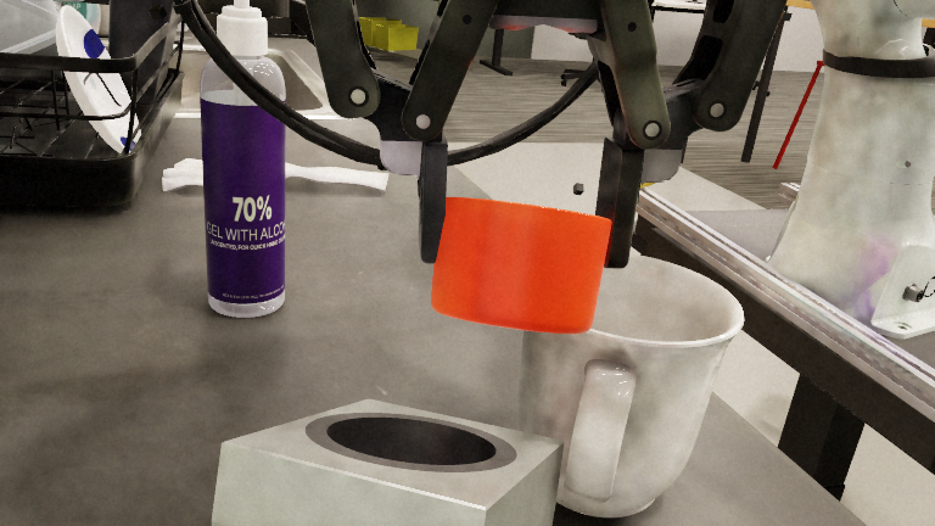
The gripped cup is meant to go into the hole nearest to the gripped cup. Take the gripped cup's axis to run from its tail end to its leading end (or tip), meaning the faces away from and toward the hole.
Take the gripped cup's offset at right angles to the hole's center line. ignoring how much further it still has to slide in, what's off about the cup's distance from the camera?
it's too close
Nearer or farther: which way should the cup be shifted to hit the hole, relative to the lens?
Farther
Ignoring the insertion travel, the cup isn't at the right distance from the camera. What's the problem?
It's too close to the camera.
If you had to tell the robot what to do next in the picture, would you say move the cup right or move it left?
I'd say move it left.
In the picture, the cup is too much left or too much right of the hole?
Too much right
